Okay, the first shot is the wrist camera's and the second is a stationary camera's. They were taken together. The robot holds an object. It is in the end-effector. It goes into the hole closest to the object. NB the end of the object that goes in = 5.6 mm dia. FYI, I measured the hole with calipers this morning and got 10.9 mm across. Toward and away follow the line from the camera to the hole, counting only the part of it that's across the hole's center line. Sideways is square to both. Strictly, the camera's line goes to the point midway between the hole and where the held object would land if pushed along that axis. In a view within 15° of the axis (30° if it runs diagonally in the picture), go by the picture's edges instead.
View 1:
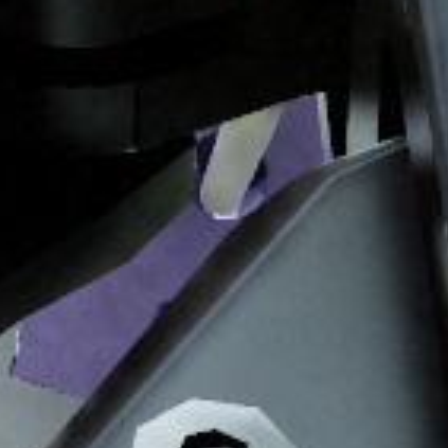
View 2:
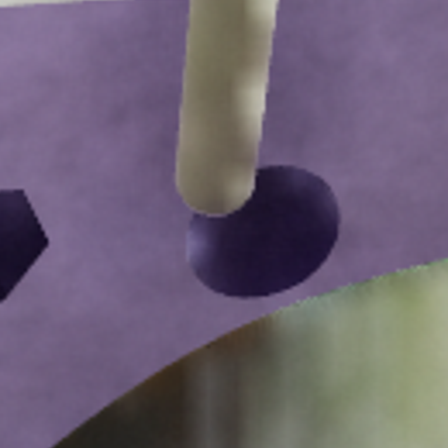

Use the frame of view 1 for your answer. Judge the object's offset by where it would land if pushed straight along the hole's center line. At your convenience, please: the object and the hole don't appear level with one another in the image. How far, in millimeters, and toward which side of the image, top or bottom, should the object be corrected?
Toward the top, 2 mm
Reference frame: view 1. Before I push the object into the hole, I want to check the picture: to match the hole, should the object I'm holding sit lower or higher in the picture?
higher
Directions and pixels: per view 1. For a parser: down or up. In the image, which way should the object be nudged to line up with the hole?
up
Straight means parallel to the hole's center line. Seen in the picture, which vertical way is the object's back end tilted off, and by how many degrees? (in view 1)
Up, 18.9°
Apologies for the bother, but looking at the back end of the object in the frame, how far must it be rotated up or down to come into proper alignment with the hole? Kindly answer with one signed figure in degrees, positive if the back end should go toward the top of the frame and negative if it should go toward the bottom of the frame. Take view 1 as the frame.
-18.9°
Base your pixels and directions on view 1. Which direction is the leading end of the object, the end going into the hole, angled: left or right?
left
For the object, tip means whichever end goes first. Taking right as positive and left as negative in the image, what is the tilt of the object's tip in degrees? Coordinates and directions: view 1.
-7.5°
